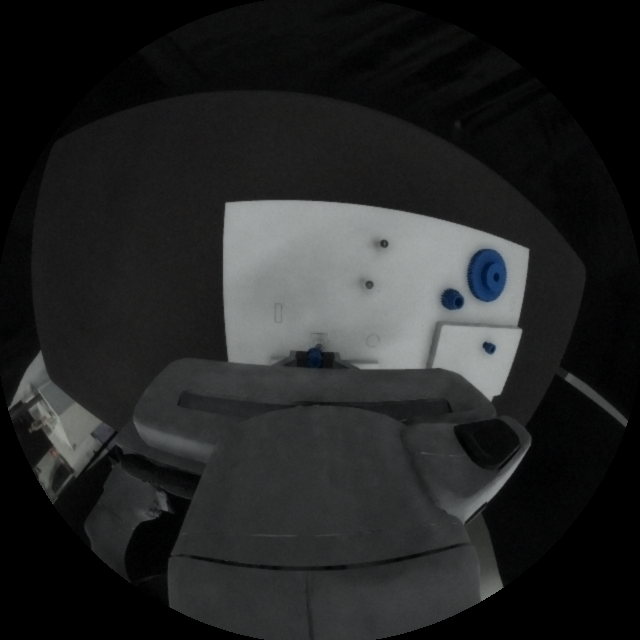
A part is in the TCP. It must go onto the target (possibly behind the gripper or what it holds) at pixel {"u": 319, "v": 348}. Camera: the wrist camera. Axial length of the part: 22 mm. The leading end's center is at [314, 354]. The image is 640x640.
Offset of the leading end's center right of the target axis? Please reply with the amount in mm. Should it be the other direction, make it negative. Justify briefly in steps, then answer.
Leading end at [314, 354], target at [319, 348]
Gap along the axis ≈ 19.0 mm
Pushed straight on, it lands at [314, 346]
Its miss has a component of 4.4 px left
Scale that way ≈ 1.04 px/mm
Offset = 4.4 / 1.04 = 4.2 mm
Final answer: -4.2
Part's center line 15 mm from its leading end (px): [314, 363]
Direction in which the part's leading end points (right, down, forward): [-0.03, -0.35, 0.94]
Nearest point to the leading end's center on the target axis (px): [319, 356]
